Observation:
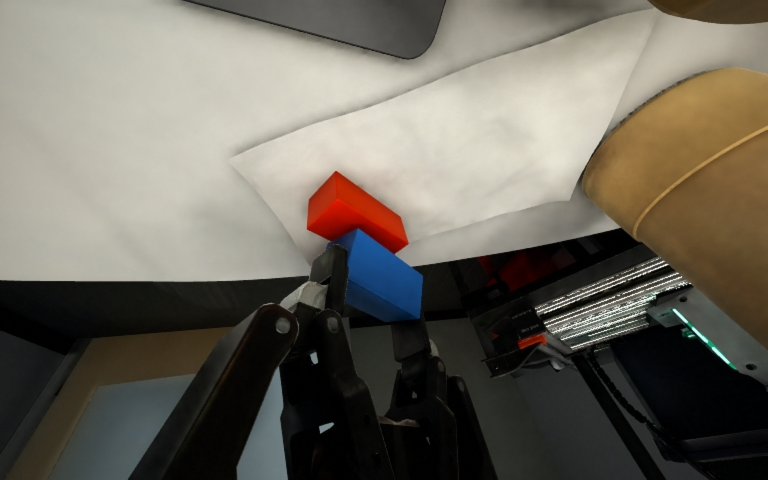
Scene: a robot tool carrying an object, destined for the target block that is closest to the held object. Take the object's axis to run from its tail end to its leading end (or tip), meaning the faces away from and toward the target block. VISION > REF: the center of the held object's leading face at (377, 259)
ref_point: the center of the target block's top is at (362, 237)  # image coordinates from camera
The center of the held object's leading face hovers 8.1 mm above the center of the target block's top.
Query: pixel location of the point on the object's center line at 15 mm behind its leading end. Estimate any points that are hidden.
(373, 281)
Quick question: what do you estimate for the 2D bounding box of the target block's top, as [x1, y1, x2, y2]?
[305, 198, 410, 265]
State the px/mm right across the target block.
1.7
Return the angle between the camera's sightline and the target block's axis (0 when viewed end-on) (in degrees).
48
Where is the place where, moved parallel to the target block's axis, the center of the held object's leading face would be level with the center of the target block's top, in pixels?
(376, 249)
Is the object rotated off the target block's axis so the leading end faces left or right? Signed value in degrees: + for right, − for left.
19
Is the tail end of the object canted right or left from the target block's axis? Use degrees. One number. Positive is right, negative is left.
-19
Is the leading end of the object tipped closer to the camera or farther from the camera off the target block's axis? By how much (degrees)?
5 deg closer
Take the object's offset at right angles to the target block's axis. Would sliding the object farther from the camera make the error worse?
Yes
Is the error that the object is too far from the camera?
Yes
